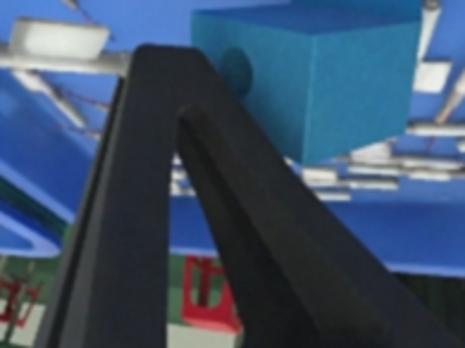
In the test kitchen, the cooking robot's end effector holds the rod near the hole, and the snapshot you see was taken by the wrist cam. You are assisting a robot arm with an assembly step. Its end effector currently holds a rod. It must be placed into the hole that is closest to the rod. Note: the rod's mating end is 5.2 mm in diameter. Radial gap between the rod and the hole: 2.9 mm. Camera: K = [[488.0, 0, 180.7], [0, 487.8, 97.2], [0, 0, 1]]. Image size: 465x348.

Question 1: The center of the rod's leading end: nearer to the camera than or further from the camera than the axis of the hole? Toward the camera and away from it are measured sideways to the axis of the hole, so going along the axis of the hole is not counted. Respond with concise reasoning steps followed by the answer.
Leading end at (207, 69), hole at (235, 72)
Gap along the axis ≈ 3.6 mm
Pushed straight in, it lands at (220, 67)
Its miss has a component of 13.7 px further from the camera
Scale that way ≈ 2.88 px/mm
Offset = 13.7 / 2.88 = 4.8 mm
=> further
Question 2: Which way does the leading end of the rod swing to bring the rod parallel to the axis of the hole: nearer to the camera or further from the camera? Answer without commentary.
further
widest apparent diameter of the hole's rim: 52 px
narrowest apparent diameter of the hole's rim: 33 px
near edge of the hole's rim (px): (252, 70)
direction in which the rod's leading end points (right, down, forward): [0.89, 0.04, 0.45]
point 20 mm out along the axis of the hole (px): (153, 86)
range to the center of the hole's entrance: 10.4 cm
